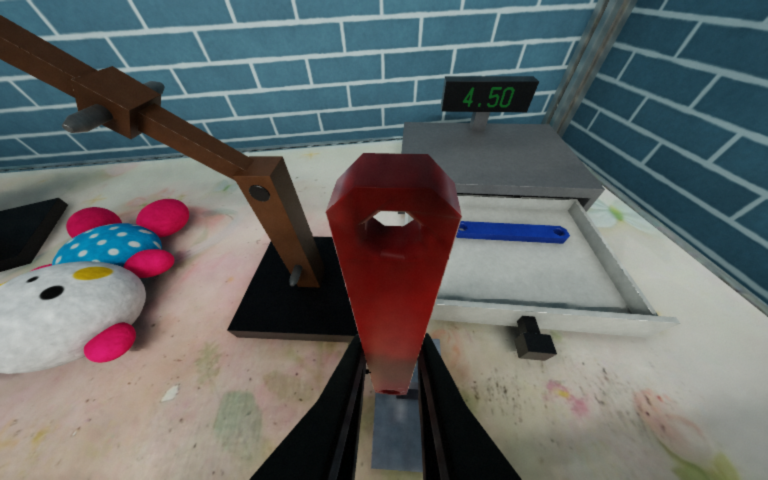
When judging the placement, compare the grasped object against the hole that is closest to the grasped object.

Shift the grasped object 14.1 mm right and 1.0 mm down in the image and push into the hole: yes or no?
Yes. It's already straight, so go ahead.
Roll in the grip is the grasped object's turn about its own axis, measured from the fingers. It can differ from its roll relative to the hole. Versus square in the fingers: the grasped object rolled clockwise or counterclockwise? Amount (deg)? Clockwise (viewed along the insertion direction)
clockwise, 1°
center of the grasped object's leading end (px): [390, 386]
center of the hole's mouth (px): [411, 390]
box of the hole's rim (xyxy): [396, 381, 428, 400]
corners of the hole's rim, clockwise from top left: [396, 381], [427, 383], [428, 400], [396, 398]
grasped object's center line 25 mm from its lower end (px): [390, 377]
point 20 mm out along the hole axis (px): [414, 384]
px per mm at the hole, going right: 1.5
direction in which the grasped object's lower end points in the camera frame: [0.02, 0.67, 0.75]
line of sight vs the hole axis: 9°
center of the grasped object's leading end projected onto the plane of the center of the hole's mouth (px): [390, 389]
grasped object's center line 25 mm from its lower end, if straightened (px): [390, 378]
